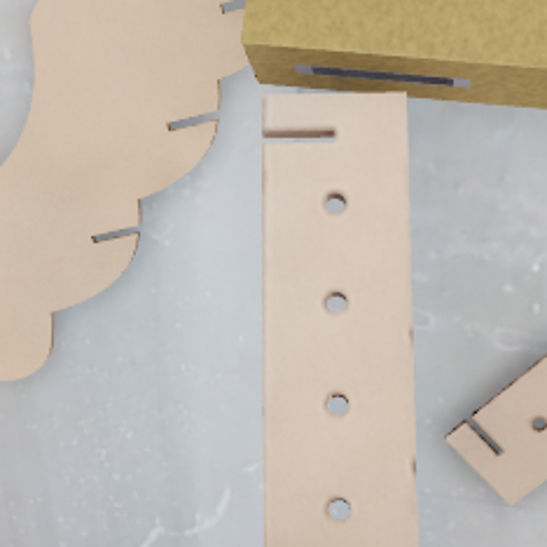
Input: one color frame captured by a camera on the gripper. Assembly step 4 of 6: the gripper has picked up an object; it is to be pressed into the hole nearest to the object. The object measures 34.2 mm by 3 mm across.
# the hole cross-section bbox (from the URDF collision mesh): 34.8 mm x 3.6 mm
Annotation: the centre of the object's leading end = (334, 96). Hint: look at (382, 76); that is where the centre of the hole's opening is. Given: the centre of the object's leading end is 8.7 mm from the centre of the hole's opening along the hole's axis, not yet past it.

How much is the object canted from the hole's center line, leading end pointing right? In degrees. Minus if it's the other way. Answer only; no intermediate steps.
-9
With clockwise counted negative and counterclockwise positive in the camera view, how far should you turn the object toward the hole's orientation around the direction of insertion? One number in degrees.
+6°
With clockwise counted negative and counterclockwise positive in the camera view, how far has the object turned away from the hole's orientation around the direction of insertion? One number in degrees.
-6°
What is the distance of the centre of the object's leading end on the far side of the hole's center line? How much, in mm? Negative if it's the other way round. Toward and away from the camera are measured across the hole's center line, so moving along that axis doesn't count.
-3.6
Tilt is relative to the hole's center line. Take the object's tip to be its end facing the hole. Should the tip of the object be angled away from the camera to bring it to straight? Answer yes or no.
no
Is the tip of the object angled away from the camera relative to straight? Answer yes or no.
yes
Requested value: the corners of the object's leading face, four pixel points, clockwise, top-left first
(261, 94), (406, 92), (405, 99), (262, 101)
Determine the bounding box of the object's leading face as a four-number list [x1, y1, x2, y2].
[261, 92, 406, 101]
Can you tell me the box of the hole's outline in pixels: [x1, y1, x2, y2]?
[310, 66, 453, 85]
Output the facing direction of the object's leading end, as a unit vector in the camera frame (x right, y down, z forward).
[-0.02, -0.99, 0.15]
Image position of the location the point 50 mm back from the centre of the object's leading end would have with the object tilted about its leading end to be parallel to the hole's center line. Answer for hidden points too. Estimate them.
(303, 301)
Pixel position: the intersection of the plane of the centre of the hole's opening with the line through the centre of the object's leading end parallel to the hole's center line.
(339, 61)
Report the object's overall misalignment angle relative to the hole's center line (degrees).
10°
